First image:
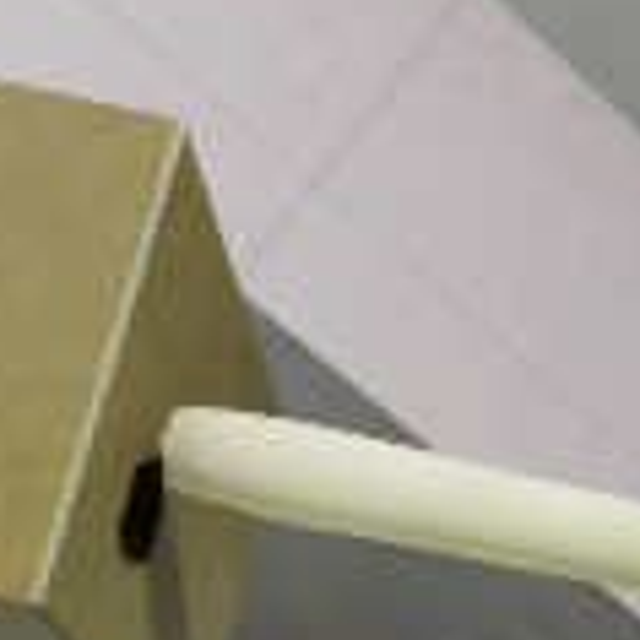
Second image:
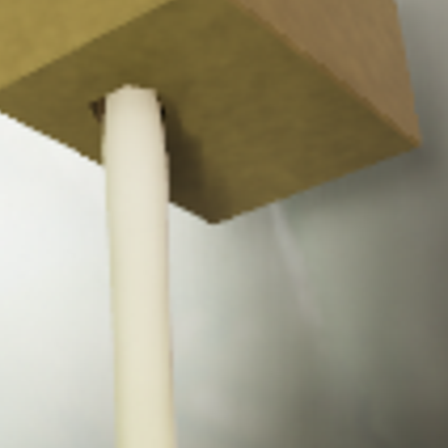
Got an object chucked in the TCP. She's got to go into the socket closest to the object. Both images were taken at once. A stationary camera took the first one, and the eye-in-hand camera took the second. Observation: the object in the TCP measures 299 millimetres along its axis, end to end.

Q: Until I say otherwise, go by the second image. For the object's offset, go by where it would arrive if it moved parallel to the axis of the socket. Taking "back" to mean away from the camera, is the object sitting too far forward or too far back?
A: too far forward
